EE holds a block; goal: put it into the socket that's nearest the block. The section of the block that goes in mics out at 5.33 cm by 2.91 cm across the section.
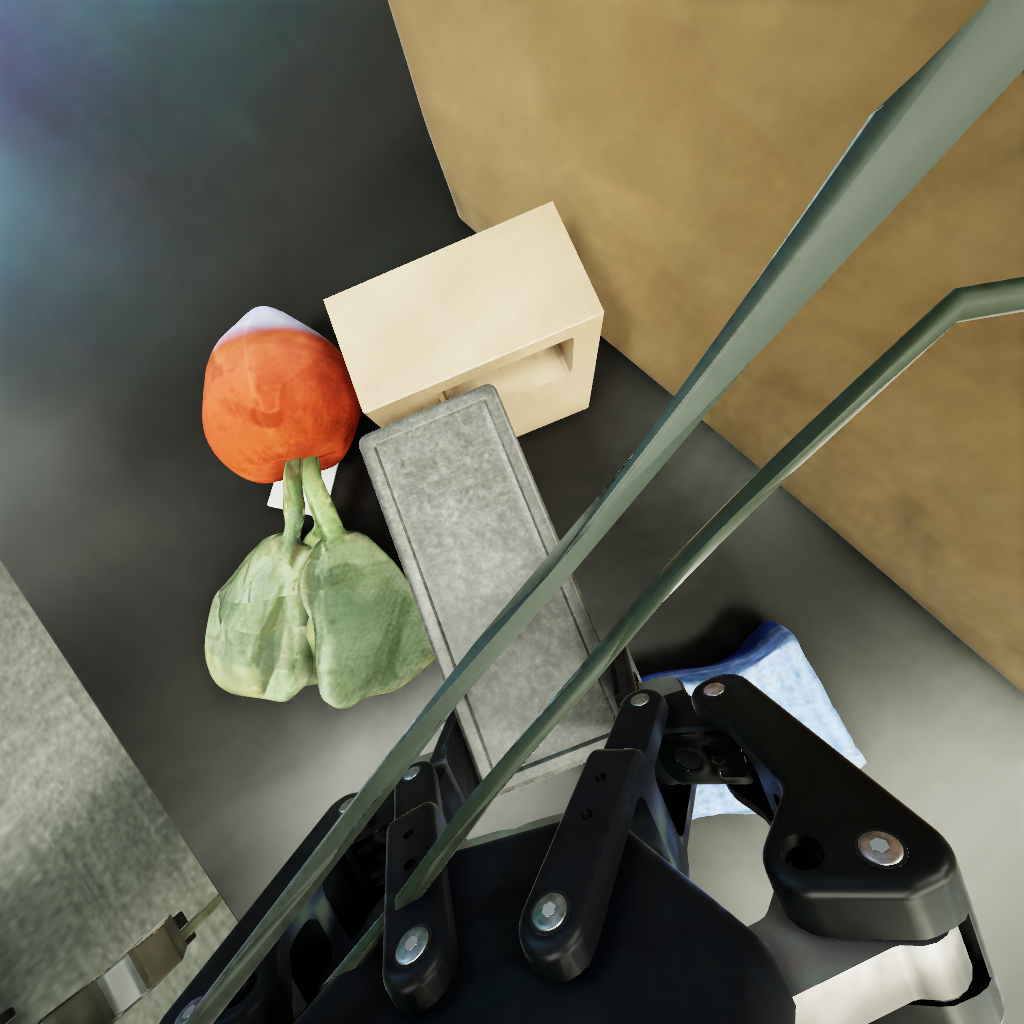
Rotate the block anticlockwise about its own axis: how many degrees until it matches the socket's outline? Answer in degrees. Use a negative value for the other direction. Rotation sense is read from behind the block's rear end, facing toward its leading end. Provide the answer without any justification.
0.0
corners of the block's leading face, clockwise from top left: (356, 436), (491, 379), (500, 407), (384, 455)

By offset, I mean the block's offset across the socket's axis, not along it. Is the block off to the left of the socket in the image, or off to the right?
It's off to the left.
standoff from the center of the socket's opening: 7 mm
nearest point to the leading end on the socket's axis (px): (515, 398)

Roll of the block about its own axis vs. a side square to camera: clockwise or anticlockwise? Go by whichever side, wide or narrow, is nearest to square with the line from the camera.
anticlockwise
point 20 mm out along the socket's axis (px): (527, 426)

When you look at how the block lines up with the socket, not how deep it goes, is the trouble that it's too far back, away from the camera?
No

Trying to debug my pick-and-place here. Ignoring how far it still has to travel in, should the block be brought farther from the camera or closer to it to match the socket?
Farther
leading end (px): (433, 420)
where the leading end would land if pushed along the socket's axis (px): (427, 404)

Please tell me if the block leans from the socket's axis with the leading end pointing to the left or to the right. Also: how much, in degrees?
left, 0.5°
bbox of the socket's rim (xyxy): [436, 336, 574, 421]
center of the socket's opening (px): (509, 382)
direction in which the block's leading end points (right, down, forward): [-0.37, -0.92, 0.14]

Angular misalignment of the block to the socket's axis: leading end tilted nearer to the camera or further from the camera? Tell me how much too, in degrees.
nearer, 1.5°

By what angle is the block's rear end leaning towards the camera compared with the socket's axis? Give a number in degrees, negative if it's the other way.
-1.5
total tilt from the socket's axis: 1.6°
